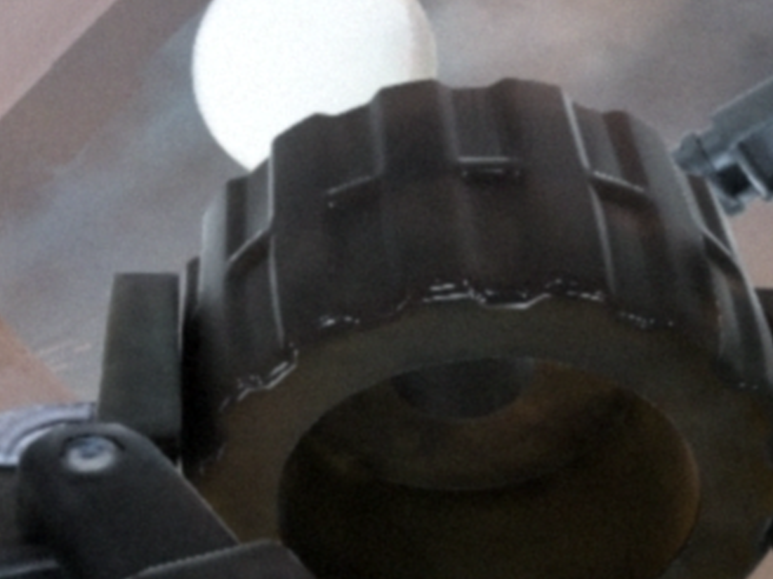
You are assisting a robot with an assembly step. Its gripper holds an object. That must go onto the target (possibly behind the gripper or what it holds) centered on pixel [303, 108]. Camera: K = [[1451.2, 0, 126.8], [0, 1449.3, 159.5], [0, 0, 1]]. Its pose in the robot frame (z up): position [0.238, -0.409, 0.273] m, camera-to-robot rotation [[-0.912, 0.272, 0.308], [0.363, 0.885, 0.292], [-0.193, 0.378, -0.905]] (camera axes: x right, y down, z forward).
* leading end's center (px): [450, 296]
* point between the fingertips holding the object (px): [437, 347]
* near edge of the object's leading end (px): [493, 70]
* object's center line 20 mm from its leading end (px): [470, 423]
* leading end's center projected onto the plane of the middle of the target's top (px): [448, 164]
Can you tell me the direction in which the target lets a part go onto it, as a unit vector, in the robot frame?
[0.00, 0.00, -1.00]
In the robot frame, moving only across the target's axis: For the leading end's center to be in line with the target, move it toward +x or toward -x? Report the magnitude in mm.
16 mm +x
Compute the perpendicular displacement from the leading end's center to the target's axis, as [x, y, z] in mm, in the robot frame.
[16.5, -13.9, 0.0]
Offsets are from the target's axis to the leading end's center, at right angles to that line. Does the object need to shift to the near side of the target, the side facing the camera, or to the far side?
near
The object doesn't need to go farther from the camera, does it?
No, it doesn't.
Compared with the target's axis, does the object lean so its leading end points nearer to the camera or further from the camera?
nearer
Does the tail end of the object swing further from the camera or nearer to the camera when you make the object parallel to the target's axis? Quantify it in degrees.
13 degrees nearer
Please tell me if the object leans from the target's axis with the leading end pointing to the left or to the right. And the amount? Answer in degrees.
7 degrees left
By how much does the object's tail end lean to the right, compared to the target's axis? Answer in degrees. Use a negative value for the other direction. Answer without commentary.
+7
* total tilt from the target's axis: 14 degrees
